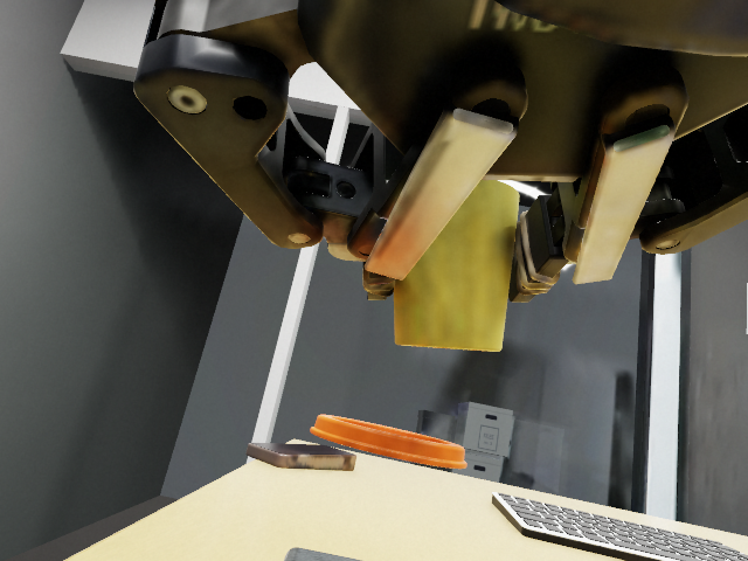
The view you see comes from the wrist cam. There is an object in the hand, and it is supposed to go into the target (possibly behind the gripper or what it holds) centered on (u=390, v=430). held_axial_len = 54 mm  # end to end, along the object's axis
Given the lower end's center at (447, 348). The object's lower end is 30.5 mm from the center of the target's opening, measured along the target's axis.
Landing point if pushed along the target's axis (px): (432, 439)
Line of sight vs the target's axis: 88 degrees
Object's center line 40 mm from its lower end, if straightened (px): (464, 240)
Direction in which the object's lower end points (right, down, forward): [-0.07, 0.99, -0.14]

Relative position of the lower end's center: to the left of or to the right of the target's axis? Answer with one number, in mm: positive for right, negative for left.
14

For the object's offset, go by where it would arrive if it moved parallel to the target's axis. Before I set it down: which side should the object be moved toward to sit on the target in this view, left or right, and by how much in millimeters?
Left, 14 millimeters

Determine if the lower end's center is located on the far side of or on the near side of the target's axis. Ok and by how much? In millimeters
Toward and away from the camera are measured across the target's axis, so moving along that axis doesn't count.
Can't tell exactly from this view: somewhere between 4 mm to the near side and 23 mm to the far side. I'd look again from closer, or from another side.

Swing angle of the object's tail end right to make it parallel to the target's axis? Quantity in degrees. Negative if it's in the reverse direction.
7

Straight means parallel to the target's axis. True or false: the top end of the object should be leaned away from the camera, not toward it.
True

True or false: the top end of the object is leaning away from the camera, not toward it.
False
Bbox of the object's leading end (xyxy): [394, 344, 501, 351]
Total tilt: 10 degrees
